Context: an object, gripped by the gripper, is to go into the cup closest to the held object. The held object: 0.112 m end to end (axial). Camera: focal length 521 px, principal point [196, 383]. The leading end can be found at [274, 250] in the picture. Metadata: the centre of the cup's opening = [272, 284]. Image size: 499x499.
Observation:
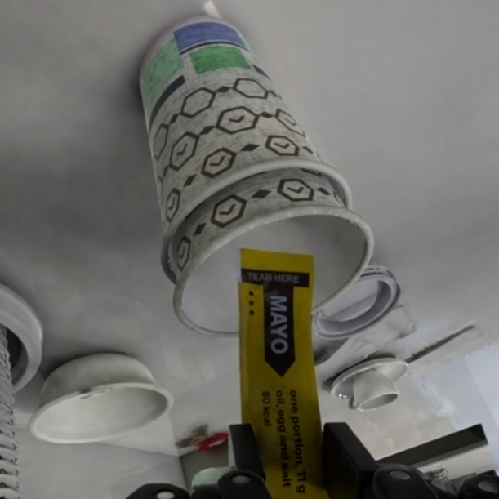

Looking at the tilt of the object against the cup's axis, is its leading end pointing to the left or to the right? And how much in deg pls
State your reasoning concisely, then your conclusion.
Leading end at [274, 250]
50 mm back along its center line: [282, 375]
If it were straight, that would be at [320, 367]
The difference has a component of 38.4 px to the left
At about 2.97 px/mm, that's 38.4 / 2.97 = 12.9 mm
Its back end leans asin(12.9 / 50) = 15° that way, so its leading end points to the right
Final answer: 15° right
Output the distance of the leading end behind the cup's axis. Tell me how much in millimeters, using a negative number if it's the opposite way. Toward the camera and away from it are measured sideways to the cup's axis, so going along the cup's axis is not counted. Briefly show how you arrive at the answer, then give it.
Leading end at [274, 250], cup at [272, 284]
Gap along the axis ≈ 6.0 mm
Pushed straight in, it lands at [270, 238]
Its miss has a component of 42.7 px toward the viewer
Scale that way ≈ 1.31 px/mm
Offset = 42.7 / 1.31 = 32.6 mm
Final answer: -32.6
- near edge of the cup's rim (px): [251, 230]
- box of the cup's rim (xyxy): [180, 215, 366, 334]
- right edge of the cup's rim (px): [366, 245]
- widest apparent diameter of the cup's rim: 197 px
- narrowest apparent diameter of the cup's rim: 98 px
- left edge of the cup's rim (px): [185, 319]
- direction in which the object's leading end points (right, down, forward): [0.00, -0.95, 0.32]
